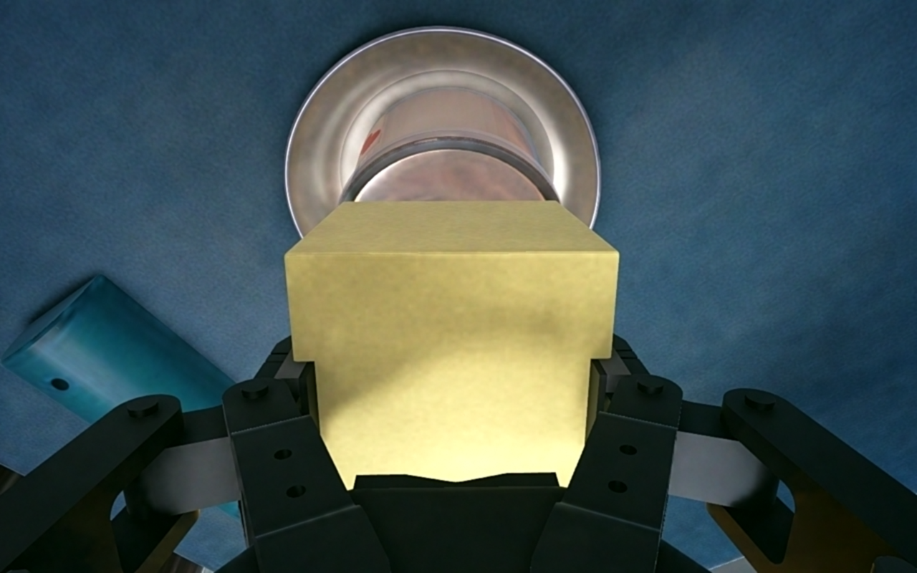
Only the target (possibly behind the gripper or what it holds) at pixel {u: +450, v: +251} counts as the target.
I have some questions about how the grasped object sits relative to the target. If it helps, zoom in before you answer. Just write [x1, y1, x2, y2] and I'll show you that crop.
[220, 3, 790, 573]
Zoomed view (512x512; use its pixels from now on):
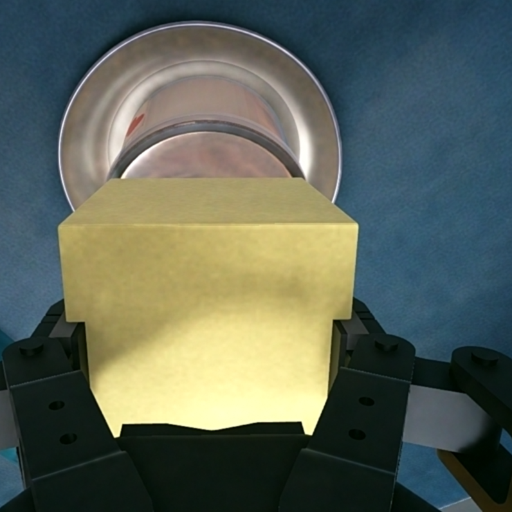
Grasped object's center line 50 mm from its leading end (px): (208, 326)
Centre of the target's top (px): (206, 223)
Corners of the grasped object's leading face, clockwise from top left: (109, 178), (303, 177), (294, 353), (120, 355)
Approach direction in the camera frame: [-0.02, -0.57, 0.82]
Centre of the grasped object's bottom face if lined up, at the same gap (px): (207, 246)
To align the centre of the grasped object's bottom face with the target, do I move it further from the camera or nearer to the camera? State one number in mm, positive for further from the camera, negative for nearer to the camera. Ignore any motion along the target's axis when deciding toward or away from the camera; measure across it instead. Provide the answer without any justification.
-11
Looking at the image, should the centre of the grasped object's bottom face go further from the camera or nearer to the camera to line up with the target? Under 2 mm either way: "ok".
Nearer
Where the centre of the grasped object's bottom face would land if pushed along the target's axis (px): (206, 246)
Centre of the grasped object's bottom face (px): (207, 270)
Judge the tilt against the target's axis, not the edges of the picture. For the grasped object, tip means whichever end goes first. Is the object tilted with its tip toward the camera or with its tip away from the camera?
It's tilted 17.6° with its tip away from the camera.
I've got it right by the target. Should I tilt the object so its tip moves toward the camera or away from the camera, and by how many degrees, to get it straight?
Tip toward the camera, 17.6°
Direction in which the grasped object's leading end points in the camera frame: [-0.02, -0.29, 0.96]
